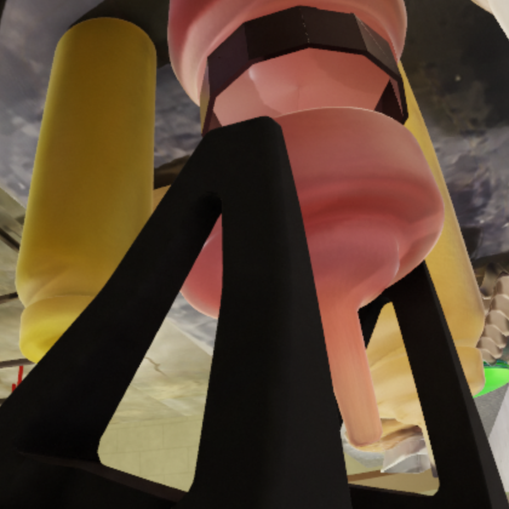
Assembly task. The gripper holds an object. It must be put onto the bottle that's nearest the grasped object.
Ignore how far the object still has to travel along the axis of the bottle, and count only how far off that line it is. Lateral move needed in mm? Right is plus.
5.6 mm

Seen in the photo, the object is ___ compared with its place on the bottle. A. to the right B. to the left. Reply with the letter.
B

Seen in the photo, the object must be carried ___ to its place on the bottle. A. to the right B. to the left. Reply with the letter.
A

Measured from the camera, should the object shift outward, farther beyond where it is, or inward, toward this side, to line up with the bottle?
Outward

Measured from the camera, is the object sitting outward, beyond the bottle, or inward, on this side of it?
Inward

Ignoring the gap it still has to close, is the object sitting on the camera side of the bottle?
Yes

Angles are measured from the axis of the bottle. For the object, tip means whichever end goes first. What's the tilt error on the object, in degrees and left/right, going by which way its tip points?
7° left

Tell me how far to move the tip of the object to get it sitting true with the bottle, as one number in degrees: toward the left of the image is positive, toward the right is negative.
-7°
